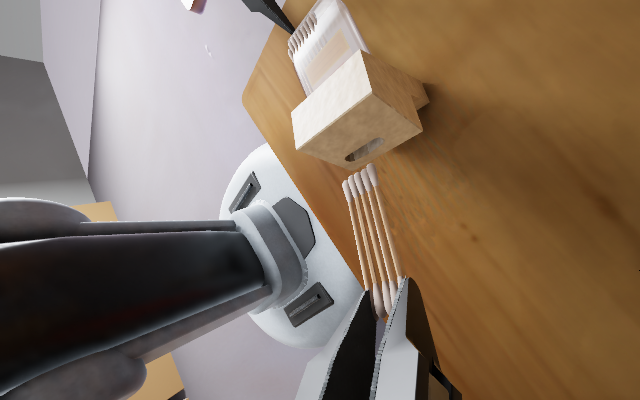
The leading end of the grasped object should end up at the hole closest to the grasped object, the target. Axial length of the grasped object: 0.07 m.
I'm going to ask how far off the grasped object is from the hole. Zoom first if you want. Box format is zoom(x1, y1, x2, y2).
zoom(170, 60, 460, 350)
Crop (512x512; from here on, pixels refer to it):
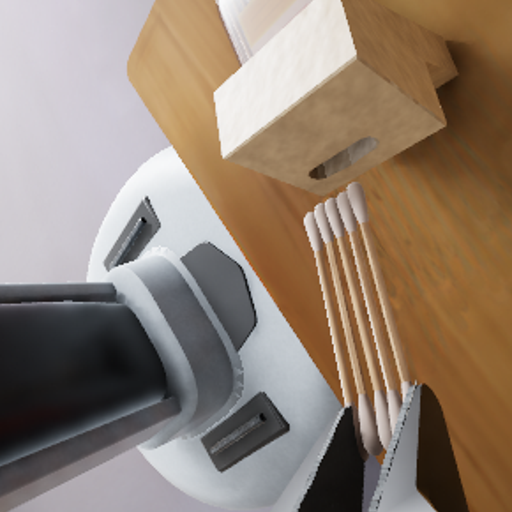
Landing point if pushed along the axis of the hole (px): [323, 160]
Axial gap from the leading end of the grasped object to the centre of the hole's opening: 12.6 mm
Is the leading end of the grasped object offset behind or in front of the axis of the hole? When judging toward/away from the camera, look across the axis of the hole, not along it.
In front
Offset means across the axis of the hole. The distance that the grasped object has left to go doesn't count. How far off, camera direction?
2.8 mm too close to the camera.
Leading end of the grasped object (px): [332, 197]
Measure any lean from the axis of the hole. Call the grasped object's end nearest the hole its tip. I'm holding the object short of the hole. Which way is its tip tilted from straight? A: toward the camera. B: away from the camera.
B
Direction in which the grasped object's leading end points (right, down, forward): [-0.12, -0.87, 0.48]
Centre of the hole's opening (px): [343, 160]
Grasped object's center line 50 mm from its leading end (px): [372, 367]
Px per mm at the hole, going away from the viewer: 1.7
